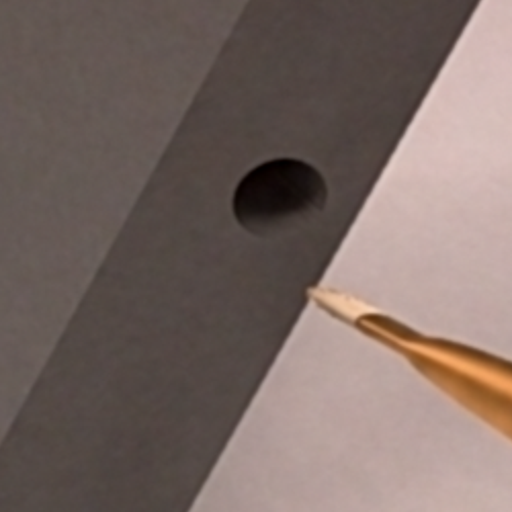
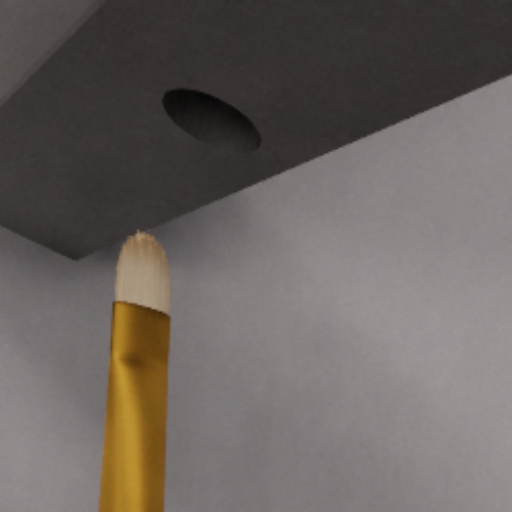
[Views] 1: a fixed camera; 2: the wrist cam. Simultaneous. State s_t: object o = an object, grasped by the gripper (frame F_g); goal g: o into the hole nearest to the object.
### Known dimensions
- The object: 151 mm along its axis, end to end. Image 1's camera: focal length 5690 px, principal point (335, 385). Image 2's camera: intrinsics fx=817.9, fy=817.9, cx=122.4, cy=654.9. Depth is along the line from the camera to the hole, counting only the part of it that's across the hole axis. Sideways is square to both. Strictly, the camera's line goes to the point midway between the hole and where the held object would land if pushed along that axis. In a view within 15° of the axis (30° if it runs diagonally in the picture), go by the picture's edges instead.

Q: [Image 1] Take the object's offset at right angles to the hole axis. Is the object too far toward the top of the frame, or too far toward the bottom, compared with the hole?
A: Too far toward the bottom
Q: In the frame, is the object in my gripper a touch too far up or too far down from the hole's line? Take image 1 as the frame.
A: down
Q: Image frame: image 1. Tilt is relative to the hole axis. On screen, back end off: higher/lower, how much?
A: Higher, 12°
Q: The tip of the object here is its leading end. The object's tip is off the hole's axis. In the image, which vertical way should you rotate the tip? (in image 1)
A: Up
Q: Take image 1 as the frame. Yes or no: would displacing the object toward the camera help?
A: No
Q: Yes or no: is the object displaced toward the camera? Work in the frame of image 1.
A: Yes
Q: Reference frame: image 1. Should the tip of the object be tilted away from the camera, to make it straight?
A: Yes
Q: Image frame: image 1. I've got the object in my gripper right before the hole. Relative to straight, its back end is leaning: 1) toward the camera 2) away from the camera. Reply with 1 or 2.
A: 2
